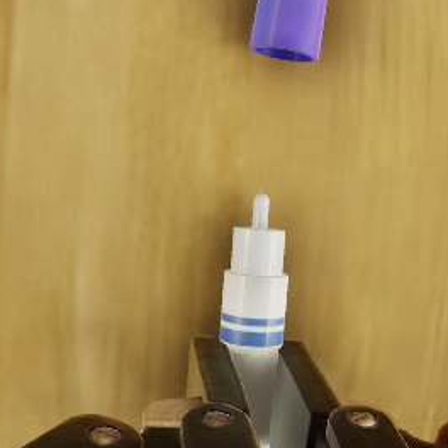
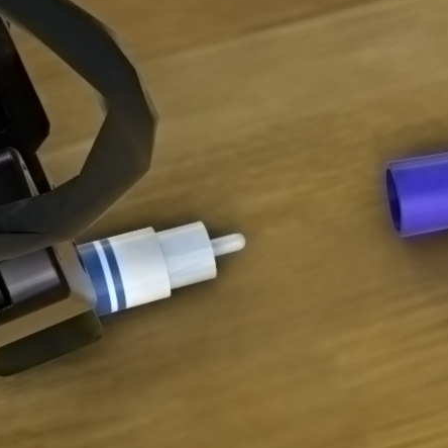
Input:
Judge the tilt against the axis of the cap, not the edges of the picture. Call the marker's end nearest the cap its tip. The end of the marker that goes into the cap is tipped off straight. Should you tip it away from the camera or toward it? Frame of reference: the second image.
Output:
toward
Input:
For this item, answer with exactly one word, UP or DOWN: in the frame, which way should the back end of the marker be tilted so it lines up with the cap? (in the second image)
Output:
UP
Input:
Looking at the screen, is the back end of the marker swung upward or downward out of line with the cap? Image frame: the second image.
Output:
downward
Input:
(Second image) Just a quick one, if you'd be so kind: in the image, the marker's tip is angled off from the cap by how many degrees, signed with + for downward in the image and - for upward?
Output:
-5°
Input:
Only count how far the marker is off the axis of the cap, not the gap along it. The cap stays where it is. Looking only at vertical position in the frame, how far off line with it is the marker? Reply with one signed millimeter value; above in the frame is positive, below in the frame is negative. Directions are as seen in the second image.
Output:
-2.6 mm
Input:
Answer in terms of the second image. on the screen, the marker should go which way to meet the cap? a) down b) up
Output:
b
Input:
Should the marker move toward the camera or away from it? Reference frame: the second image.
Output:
toward
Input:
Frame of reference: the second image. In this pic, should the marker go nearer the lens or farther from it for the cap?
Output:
Nearer
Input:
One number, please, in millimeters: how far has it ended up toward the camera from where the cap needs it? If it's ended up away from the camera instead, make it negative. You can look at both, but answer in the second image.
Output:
-1.4 mm
